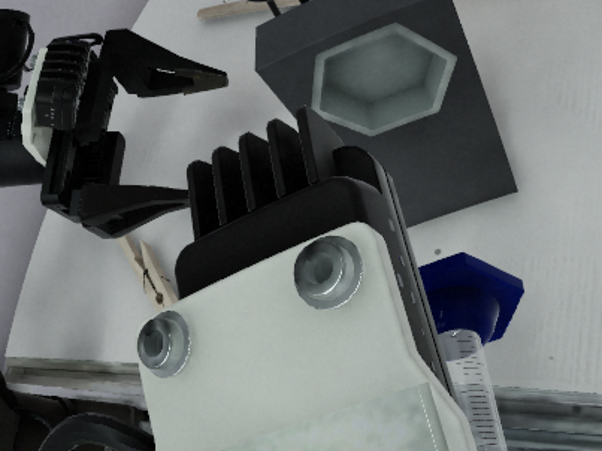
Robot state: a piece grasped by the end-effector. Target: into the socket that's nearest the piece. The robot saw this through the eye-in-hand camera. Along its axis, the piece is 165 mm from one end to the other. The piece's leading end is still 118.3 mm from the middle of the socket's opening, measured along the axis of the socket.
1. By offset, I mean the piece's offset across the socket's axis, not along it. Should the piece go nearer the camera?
Yes

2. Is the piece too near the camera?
No

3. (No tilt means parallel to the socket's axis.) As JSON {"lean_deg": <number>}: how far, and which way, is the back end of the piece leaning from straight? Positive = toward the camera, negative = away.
{"lean_deg": 11}

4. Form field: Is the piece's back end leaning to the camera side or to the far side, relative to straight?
The back end leans 11° to the camera side.

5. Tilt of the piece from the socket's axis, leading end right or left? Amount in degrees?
Right, 1°

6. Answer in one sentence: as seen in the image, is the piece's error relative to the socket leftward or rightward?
Its error is rightward.

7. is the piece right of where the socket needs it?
yes
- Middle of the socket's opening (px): (381, 84)
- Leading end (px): (445, 305)
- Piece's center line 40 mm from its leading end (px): (465, 402)
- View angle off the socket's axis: 43°
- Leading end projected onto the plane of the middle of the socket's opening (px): (396, 85)
